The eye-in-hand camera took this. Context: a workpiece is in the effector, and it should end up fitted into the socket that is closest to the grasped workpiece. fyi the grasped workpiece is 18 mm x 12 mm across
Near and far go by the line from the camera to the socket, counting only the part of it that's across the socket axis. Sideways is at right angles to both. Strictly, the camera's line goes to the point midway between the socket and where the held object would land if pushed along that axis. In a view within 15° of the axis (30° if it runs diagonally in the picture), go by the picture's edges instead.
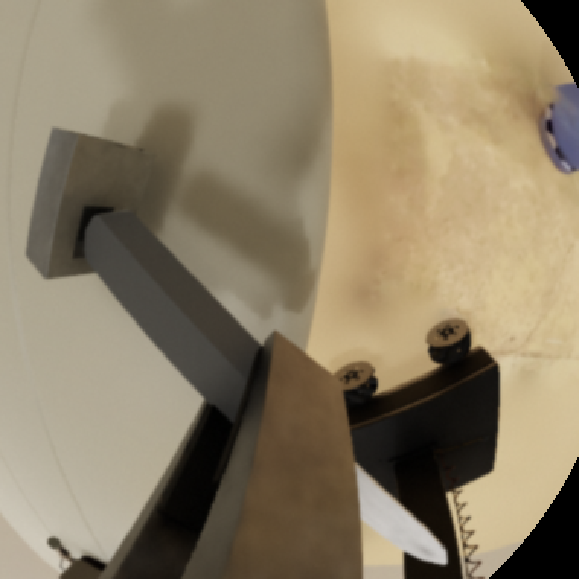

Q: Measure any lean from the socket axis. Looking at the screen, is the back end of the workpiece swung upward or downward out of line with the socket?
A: downward
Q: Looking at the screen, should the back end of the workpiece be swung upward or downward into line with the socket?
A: upward
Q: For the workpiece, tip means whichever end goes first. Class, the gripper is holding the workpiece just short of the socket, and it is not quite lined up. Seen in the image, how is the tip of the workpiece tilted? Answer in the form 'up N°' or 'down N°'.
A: up 11.2°
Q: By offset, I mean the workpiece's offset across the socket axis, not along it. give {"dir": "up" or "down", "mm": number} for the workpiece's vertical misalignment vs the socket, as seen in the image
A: {"dir": "up", "mm": 2.9}
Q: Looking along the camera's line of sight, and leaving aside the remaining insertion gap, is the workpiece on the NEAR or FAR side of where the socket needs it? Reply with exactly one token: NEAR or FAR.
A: NEAR
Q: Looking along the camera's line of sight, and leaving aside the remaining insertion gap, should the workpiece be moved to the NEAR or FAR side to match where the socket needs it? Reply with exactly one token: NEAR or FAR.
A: FAR
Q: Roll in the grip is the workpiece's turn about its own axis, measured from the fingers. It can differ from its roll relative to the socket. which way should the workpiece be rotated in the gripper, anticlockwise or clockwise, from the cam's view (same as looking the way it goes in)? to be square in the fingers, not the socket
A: clockwise
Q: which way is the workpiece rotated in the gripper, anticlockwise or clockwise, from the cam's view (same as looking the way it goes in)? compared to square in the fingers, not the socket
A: anticlockwise
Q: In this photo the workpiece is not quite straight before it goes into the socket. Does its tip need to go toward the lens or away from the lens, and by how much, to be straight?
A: Away from the lens, 9.5°
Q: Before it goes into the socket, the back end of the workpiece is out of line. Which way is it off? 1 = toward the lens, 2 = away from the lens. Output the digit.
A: 2
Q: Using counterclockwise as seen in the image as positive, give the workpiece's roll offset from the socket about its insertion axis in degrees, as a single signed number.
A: 11.1
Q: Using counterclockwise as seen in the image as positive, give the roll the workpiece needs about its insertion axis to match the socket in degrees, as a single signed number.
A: -11.1
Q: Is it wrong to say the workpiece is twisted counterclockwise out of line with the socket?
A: No
